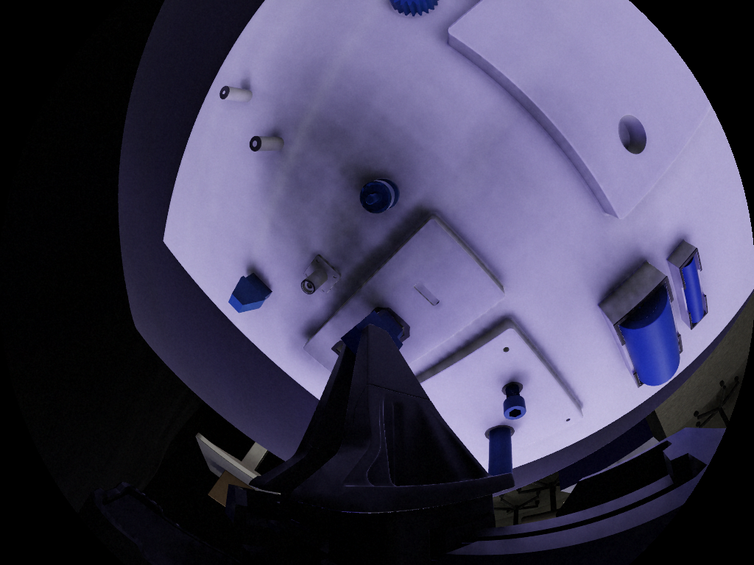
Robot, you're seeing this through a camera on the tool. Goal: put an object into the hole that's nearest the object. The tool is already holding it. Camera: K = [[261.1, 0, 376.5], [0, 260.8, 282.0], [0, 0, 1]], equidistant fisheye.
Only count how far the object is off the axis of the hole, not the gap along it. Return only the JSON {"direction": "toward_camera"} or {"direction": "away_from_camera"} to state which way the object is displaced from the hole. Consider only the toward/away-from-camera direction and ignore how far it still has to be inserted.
{"direction": "toward_camera"}

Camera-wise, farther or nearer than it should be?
Nearer

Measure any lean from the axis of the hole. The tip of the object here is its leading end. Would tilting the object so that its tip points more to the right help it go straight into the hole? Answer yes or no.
no

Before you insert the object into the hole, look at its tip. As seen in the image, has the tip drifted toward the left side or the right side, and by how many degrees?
The right side, 12.5 degrees
